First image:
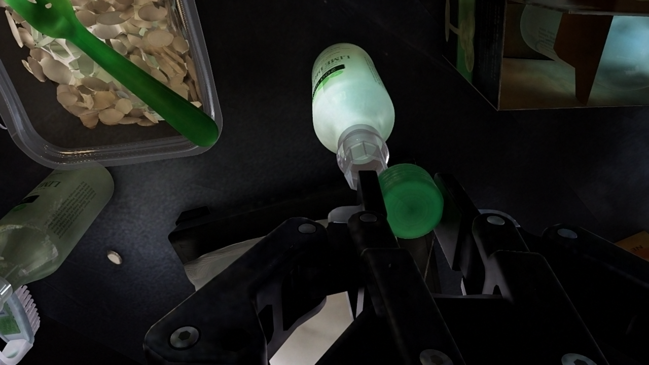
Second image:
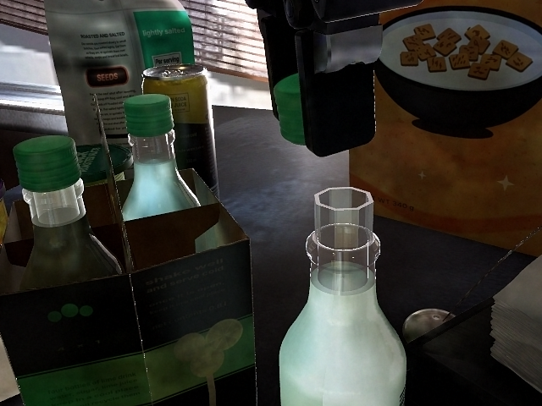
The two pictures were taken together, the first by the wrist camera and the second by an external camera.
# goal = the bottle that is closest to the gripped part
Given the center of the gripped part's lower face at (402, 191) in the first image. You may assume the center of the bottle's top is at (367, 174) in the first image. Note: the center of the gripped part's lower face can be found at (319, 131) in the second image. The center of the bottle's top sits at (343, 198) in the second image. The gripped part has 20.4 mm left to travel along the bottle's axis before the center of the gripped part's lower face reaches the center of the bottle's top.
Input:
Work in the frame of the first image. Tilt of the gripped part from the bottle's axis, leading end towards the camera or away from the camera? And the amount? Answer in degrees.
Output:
Away, 10 degrees
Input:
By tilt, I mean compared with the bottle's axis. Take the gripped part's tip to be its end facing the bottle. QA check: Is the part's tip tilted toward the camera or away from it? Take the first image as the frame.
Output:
The tip is tilted 10° away from the camera.
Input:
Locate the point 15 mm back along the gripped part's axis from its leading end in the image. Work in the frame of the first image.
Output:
(409, 206)
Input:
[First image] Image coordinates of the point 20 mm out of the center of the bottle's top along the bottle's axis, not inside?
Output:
(372, 198)
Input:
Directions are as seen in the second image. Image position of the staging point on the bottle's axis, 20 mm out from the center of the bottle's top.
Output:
(343, 140)
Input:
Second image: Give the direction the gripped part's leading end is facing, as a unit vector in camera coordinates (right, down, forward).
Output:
[0.19, 0.86, 0.48]
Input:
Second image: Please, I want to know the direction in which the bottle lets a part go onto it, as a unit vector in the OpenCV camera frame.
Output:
[0.04, 0.91, 0.41]
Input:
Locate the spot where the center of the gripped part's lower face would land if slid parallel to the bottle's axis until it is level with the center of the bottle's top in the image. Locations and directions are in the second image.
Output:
(319, 187)
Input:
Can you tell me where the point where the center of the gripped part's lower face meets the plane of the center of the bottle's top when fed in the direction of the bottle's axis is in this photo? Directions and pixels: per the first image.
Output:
(393, 167)
